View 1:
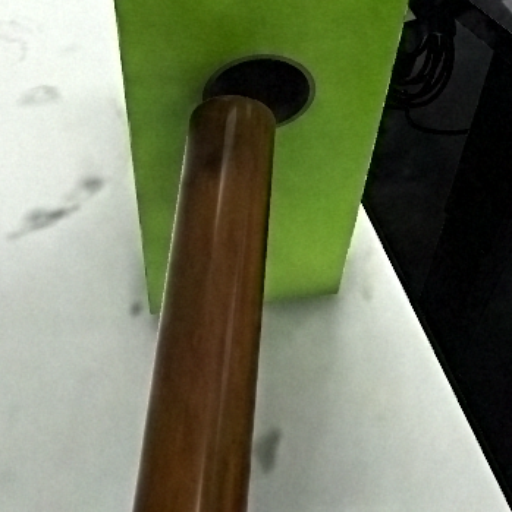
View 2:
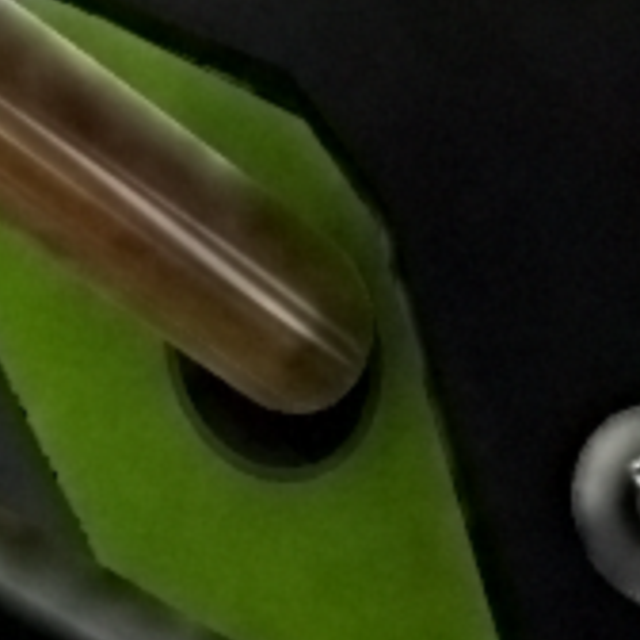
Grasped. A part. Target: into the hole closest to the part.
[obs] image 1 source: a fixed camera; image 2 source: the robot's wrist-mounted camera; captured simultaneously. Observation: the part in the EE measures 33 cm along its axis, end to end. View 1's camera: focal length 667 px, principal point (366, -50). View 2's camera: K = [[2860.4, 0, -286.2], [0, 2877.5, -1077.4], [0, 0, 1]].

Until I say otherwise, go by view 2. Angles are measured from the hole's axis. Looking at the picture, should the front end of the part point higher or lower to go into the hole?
higher
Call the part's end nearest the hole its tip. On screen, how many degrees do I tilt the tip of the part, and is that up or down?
12°, up
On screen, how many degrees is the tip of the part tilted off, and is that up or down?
12°, down
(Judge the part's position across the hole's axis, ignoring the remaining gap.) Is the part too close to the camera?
Yes.
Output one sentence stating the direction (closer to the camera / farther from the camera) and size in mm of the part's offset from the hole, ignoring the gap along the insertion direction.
The part is 4.6 mm closer to the camera.
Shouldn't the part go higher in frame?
No
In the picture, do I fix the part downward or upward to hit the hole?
Fix it downward in the picture.
